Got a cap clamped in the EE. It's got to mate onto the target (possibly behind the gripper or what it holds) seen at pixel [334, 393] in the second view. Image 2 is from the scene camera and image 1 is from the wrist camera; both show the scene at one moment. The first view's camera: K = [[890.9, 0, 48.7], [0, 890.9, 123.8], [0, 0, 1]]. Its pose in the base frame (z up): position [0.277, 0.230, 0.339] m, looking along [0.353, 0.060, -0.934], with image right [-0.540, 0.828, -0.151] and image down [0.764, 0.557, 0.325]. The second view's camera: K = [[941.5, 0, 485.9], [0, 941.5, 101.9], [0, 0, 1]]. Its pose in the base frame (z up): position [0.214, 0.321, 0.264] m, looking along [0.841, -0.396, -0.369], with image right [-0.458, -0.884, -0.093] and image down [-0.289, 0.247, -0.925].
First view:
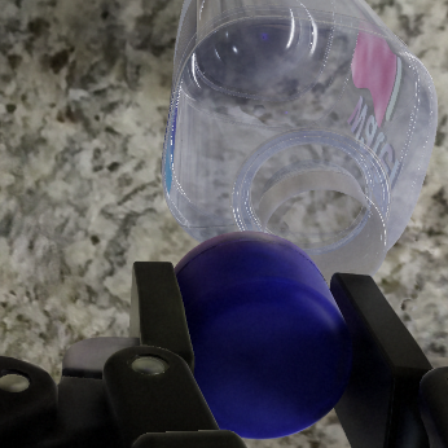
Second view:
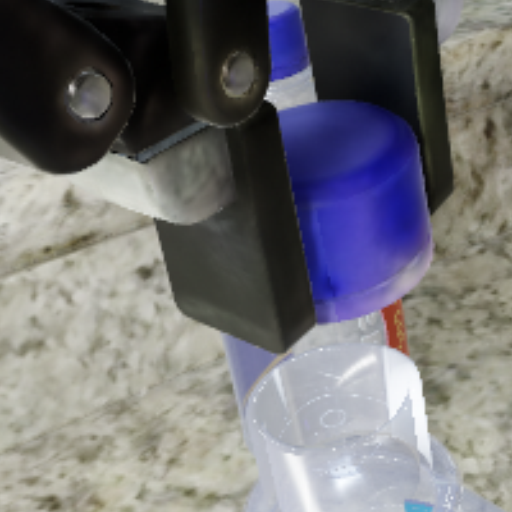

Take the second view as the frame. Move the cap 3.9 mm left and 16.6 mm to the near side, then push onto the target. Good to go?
No. Tilt the cap's back end 6 degrees to the far side, pivoting on its leading end. Then make that move, and push it straight on.
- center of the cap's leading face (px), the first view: [244, 306]
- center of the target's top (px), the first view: [320, 241]
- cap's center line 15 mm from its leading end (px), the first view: [257, 347]
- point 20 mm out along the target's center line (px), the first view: [336, 292]
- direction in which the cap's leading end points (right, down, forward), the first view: [0.06, -0.26, 0.96]
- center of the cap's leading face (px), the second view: [336, 259]
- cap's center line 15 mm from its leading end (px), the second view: [320, 178]
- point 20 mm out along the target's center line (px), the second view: [311, 275]
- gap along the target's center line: 12.3 mm
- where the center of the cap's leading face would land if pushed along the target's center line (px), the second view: [347, 324]
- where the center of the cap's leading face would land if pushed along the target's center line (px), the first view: [240, 275]

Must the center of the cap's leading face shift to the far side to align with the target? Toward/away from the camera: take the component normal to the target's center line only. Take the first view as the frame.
no

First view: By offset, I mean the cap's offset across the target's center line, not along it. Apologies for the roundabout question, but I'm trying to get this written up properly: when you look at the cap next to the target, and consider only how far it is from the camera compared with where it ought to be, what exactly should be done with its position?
Move it closer to the camera

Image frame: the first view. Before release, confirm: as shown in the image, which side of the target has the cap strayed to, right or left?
Left
